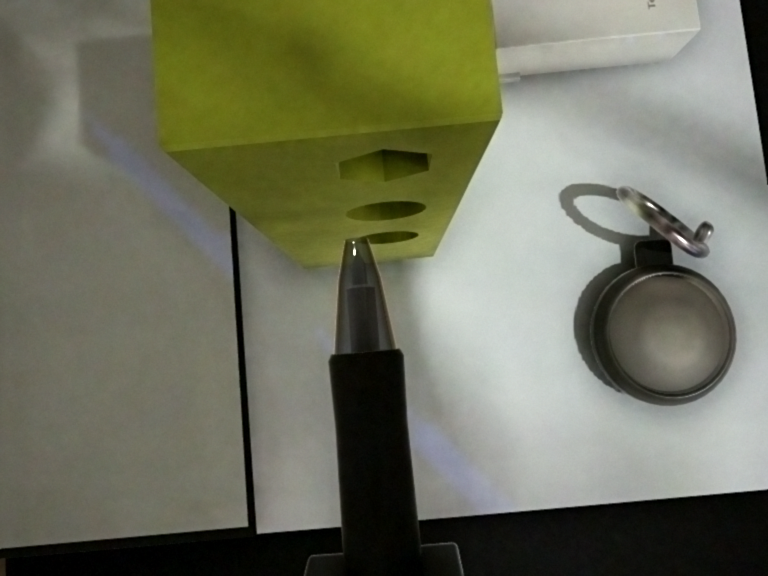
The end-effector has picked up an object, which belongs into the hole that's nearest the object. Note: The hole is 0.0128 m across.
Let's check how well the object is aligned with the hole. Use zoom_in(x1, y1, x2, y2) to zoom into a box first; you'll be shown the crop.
zoom_in(140, 100, 570, 530)
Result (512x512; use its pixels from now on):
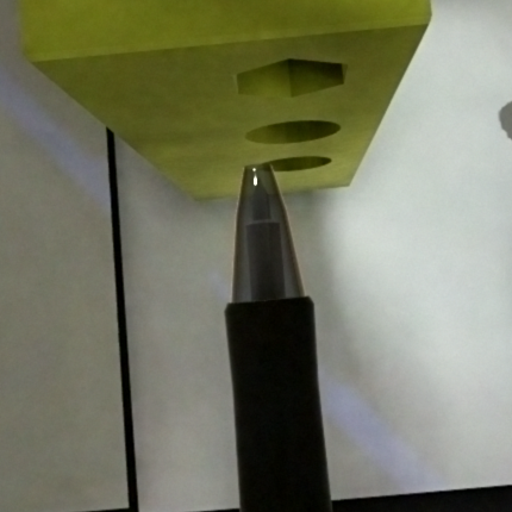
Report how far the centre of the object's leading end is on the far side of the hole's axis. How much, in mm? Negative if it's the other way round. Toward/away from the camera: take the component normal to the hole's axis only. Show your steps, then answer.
Leading end at [257, 166], hole at [292, 132]
Gap along the axis ≈ 4.8 mm
Pushed straight in, it lands at [254, 129]
Its miss has a component of 6.7 px towards the camera
Scale that way ≈ 1.76 px/mm
Offset = 6.7 / 1.76 = 3.8 mm
Answer: -3.8
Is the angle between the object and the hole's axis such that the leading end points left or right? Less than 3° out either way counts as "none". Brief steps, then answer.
Leading end at [257, 166]
30 mm back along its center line: [277, 405]
If it were straight, that would be at [279, 405]
The difference has a component of 1.7 px left
At about 8.1 px/mm, that's 1.7 / 8.1 = 0.2 mm
Its rear end leans asin(0.2 / 30) = 0° that way
Answer: none
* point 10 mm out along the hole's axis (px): [299, 206]
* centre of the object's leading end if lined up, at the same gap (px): [296, 168]
